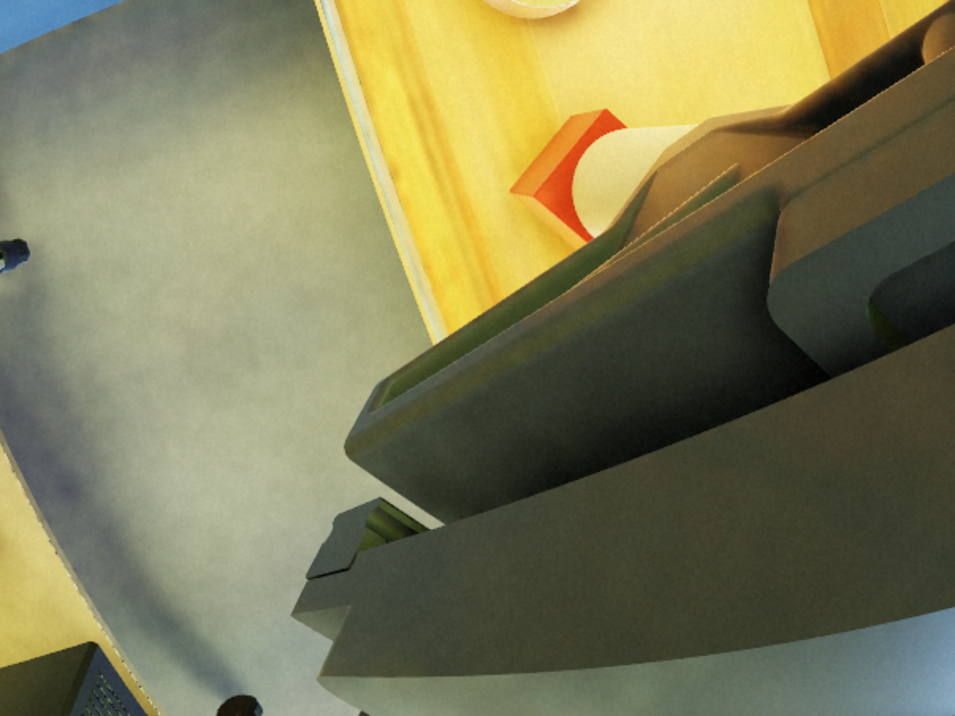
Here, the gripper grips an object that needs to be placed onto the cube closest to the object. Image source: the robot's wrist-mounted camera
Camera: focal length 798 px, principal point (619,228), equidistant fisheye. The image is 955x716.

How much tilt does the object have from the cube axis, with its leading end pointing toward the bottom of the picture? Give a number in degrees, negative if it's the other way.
-1
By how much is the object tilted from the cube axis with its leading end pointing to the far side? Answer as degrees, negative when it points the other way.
0
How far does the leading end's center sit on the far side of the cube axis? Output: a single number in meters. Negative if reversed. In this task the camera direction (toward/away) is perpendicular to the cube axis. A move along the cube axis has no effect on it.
0.003
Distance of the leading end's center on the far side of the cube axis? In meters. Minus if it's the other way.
0.003
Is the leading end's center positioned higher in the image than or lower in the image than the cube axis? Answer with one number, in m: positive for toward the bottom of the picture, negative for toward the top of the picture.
0.000
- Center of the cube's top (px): (614,189)
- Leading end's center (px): (628,189)
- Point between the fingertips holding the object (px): (748,192)
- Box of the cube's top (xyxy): [532, 106, 690, 272]
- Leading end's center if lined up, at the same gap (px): (617,190)
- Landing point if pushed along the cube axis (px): (625,188)
